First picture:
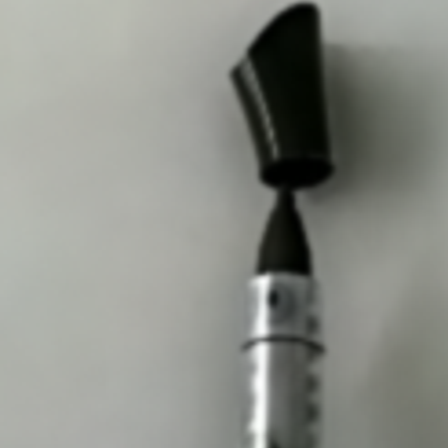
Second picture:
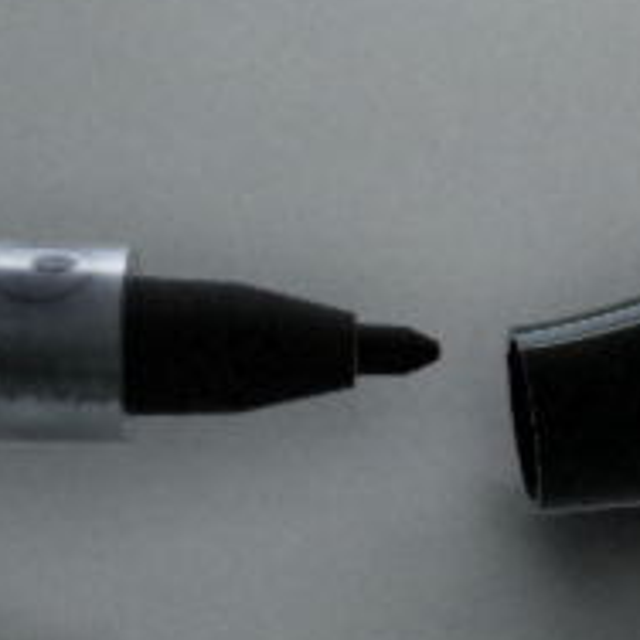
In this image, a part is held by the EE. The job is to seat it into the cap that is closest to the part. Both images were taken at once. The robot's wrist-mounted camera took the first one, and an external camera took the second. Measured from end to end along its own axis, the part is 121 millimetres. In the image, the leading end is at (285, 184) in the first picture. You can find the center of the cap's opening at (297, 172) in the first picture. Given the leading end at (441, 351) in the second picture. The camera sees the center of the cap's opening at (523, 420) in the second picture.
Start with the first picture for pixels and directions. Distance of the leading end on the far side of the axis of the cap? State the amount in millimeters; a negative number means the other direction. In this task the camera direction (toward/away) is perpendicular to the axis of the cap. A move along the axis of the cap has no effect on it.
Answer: -7.2
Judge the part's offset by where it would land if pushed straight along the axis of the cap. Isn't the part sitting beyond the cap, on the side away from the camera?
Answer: No
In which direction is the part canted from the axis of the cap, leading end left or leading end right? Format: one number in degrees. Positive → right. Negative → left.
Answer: 7
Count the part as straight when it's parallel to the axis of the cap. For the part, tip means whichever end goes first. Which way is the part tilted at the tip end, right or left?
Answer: Right
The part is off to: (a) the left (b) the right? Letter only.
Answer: a
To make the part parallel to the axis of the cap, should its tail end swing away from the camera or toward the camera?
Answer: away
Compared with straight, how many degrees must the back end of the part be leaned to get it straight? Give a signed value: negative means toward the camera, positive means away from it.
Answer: +5°
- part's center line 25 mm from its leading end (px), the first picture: (283, 299)
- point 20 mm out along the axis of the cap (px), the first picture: (308, 261)
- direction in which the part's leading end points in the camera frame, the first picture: [0.01, -0.85, 0.53]
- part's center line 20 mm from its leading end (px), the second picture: (183, 346)
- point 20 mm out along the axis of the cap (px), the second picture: (279, 453)
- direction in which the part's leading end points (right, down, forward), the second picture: [0.99, 0.01, 0.15]
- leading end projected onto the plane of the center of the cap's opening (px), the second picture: (518, 341)
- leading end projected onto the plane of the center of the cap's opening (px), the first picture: (281, 157)
